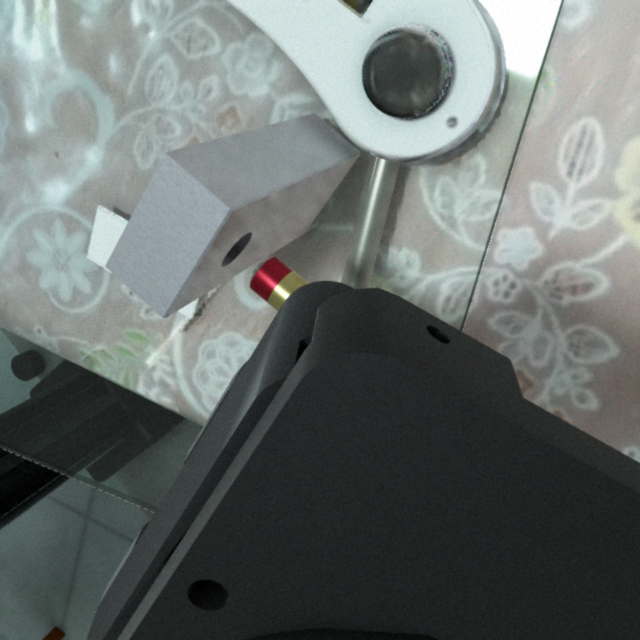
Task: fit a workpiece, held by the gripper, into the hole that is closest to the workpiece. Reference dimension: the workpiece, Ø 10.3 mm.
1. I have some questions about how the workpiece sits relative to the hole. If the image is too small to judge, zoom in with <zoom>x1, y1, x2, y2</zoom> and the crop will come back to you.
<zoom>170, 180, 310, 320</zoom>
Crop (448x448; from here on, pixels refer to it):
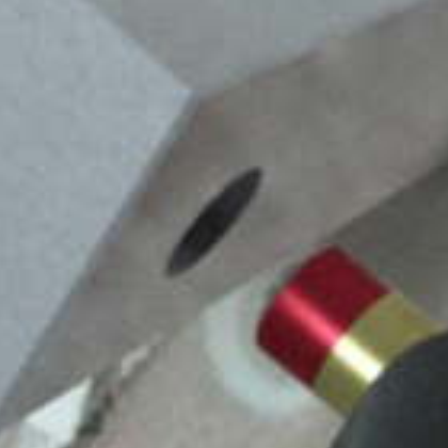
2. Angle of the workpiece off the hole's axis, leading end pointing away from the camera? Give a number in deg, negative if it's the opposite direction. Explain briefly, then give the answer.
If it were straight, the workpiece would be seen about 79° from end-on
It's seen about 76° from end-on
Its tail end leans 79 - 76 = 3° toward the camera, so its leading end points away from the camera
Final answer: 3
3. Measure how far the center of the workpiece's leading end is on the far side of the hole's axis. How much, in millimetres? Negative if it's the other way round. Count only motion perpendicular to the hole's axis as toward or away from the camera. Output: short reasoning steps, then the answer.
Leading end at (280, 281), hole at (213, 223)
Gap along the axis ≈ 8.2 mm
Pushed straight in, it lands at (202, 213)
Its miss has a component of 15.0 px toward the camera
Scale that way ≈ 2.89 px/mm
Offset = 15.0 / 2.89 = 5.2 mm
Final answer: -5.2
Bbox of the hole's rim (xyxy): [165, 167, 262, 277]
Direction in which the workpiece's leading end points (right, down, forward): [-0.76, -0.63, 0.14]
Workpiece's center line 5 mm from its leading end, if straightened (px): (328, 322)
